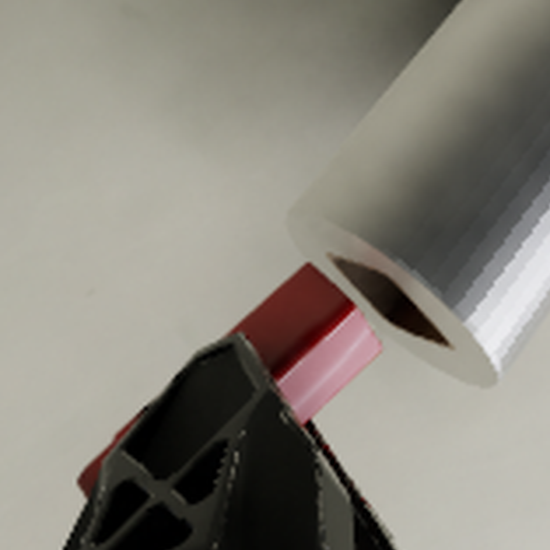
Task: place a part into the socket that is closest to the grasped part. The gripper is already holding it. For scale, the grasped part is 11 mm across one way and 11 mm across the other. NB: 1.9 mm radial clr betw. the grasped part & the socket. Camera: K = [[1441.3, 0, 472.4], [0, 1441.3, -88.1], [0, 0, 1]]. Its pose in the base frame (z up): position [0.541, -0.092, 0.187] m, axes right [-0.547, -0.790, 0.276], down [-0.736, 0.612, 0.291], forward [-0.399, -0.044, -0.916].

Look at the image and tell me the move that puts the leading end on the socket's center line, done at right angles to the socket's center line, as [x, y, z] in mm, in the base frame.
[-6.1, 1.0, -2.0]
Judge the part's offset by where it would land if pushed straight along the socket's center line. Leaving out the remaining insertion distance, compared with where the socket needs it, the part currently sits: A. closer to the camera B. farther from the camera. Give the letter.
A
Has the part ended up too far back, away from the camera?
No
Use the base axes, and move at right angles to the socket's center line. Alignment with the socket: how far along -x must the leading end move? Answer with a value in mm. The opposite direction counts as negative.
6.1
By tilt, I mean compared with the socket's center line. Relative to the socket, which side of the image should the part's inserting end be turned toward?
Left
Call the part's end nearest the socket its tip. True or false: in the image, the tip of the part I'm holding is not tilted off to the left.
True
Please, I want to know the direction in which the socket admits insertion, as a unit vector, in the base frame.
[0.00, -0.89, -0.45]
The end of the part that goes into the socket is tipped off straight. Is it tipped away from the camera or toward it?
toward
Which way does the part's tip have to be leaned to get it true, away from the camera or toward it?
Away
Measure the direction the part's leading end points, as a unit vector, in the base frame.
[-0.09, -0.95, -0.30]
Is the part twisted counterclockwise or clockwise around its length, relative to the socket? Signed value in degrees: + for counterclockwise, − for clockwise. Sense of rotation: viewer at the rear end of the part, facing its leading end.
-17.1
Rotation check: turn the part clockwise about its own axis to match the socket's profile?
No
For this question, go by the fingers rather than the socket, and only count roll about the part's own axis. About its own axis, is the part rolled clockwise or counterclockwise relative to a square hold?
Clockwise
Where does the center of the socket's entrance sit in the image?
(389, 300)
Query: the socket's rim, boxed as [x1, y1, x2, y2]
[323, 252, 456, 350]
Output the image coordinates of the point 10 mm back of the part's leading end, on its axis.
(281, 363)
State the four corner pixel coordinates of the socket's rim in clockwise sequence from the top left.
(323, 252), (387, 274), (456, 350), (389, 325)
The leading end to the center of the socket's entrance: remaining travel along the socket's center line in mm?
4.8 mm
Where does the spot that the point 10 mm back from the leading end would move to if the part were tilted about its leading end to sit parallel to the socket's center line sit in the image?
(292, 373)
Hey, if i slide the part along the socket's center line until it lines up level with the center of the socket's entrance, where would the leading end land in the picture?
(370, 272)
